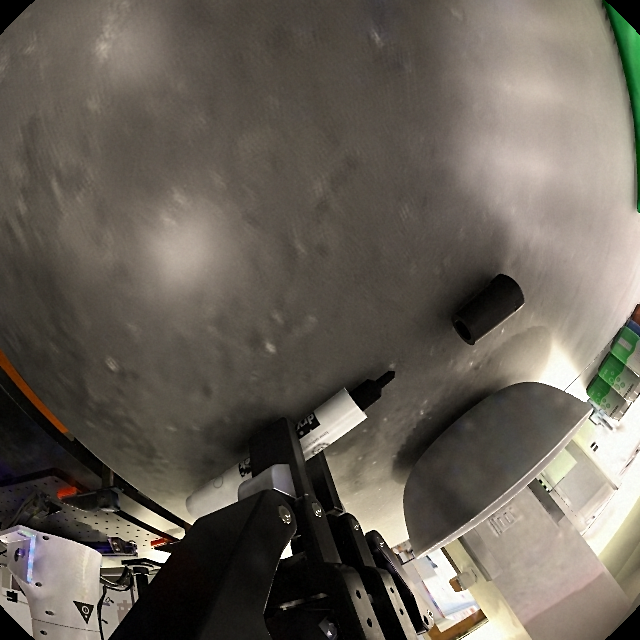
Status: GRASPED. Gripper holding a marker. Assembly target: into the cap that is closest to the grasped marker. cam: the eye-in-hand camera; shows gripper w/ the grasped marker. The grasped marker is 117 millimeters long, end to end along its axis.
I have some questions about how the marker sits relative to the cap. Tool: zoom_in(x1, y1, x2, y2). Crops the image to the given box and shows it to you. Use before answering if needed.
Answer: zoom_in(290, 270, 510, 490)
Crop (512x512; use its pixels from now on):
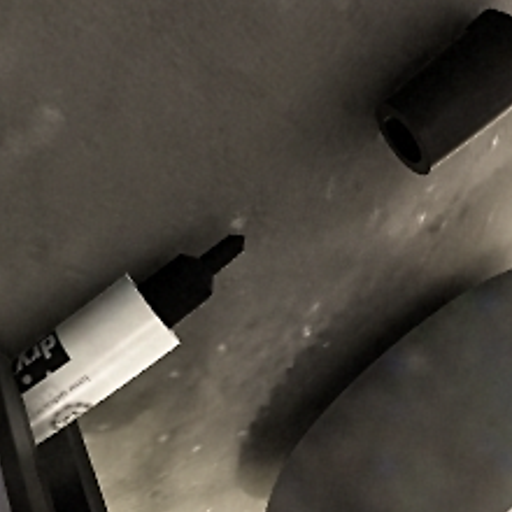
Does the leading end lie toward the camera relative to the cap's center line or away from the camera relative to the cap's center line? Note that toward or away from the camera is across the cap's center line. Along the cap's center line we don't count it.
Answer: Away
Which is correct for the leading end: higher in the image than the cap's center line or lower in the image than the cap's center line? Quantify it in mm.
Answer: 2.9 mm higher
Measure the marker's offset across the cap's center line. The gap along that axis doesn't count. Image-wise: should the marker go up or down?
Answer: Down
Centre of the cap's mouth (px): (402, 139)
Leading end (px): (245, 235)
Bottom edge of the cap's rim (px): (419, 163)
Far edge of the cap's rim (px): (394, 145)
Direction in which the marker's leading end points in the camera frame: [0.79, -0.61, 0.03]
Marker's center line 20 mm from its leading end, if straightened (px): (152, 297)
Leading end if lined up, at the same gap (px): (255, 248)
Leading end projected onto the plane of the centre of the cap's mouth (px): (390, 129)
